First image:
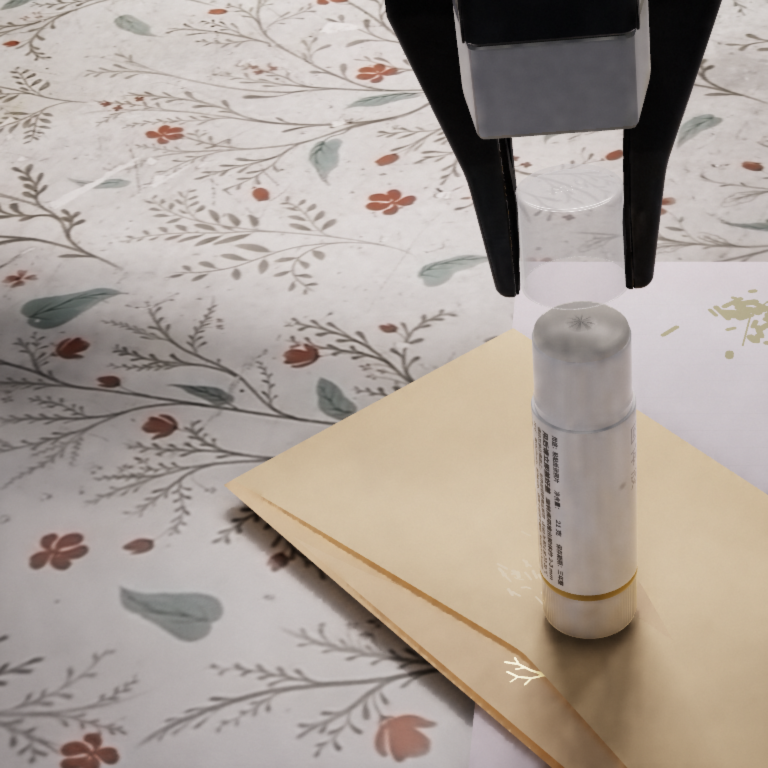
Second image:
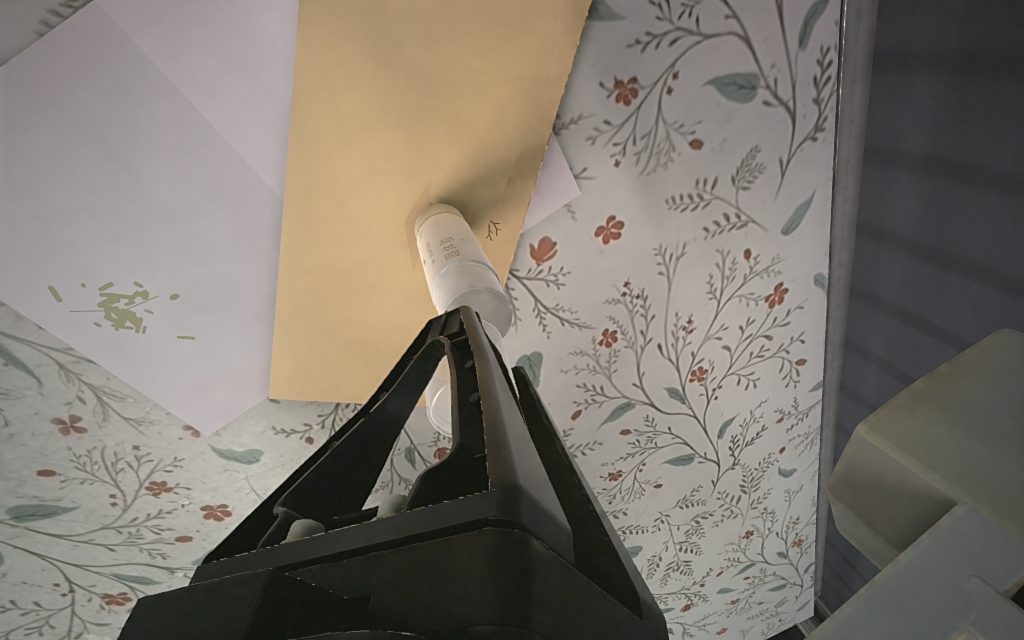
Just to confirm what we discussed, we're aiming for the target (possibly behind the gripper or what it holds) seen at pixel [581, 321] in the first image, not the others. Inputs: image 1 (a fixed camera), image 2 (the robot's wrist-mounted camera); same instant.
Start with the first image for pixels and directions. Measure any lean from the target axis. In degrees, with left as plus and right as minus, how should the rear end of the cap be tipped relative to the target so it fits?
-2°
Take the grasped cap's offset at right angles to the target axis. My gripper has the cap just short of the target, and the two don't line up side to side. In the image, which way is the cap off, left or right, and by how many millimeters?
Left, 0.9 mm
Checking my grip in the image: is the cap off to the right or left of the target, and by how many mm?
Left, 0.9 mm
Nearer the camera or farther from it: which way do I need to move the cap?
Nearer the camera.
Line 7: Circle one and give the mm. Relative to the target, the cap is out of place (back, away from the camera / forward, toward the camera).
Back, away from the camera, 8.8 mm
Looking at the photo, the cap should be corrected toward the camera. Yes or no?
Yes
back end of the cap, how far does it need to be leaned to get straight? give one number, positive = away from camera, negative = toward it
-5°
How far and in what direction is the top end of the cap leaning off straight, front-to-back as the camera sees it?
5° away from the camera
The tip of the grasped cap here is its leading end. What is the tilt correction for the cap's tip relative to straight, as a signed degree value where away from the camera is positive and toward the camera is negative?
+5°
